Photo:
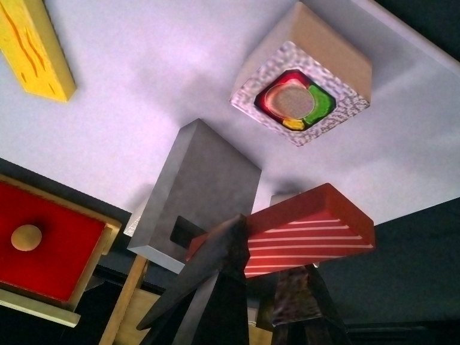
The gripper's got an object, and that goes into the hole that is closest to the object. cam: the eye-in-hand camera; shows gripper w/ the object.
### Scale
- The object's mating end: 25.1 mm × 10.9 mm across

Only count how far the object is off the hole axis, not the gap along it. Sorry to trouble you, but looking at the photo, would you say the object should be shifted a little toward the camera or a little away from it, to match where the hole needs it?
toward
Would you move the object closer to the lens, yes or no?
Yes
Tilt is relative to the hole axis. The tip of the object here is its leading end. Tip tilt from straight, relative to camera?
2.3° away from the camera.
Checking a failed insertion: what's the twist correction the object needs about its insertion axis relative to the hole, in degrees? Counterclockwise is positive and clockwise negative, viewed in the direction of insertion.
2.2°
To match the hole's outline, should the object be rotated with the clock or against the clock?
against
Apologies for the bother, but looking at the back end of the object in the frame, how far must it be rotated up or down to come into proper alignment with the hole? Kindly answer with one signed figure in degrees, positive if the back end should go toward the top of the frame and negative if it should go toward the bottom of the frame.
-7.5°
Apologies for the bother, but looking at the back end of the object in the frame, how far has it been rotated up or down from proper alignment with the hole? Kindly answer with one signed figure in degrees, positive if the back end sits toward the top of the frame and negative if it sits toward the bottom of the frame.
+7.5°
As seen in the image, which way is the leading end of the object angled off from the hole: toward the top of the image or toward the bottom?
bottom
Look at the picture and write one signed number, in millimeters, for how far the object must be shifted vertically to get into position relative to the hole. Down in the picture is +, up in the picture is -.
-10.5 mm
